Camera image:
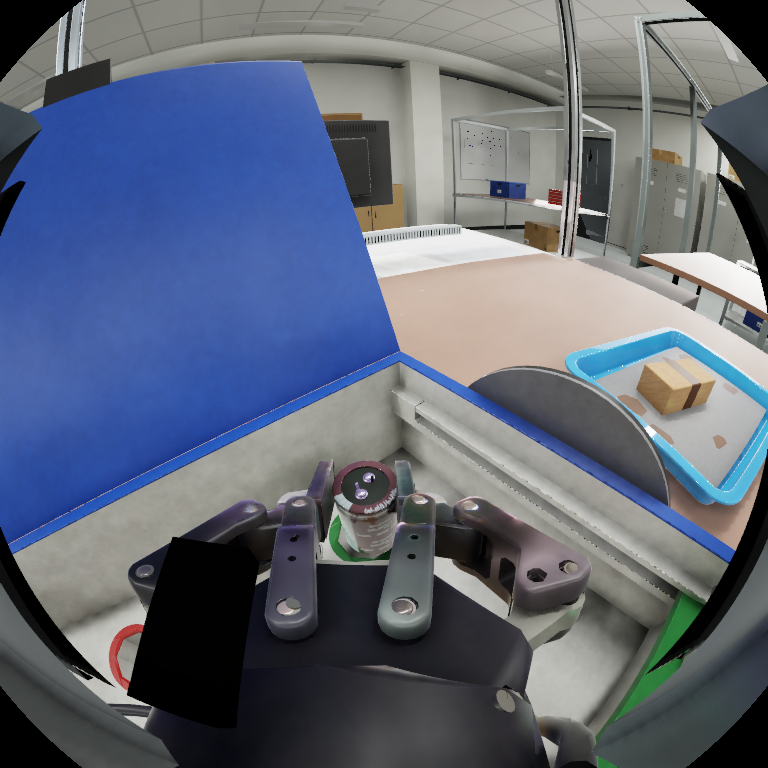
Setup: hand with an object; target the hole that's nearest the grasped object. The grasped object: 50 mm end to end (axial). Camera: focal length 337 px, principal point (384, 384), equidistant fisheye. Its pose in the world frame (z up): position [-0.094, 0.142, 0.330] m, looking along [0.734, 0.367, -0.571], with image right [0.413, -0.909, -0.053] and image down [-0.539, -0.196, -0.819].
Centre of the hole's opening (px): (366, 533)
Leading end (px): (372, 531)
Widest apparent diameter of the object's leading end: 54 px
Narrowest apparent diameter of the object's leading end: 46 px
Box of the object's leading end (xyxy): [345, 509, 399, 555]
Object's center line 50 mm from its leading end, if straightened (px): (363, 476)
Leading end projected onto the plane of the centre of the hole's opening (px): (373, 537)

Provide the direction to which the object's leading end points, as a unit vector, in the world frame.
[0.03, 0.02, -1.00]

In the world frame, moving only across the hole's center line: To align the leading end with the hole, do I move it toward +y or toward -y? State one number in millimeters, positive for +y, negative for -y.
5.2

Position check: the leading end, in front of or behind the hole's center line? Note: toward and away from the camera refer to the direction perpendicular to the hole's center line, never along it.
In front

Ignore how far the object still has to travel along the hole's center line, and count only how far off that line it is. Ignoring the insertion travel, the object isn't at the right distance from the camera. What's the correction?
Move it farther from the camera.

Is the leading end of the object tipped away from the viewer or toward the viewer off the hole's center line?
Away

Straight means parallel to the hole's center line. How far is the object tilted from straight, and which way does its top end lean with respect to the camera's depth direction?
2 degrees, top end toward the camera
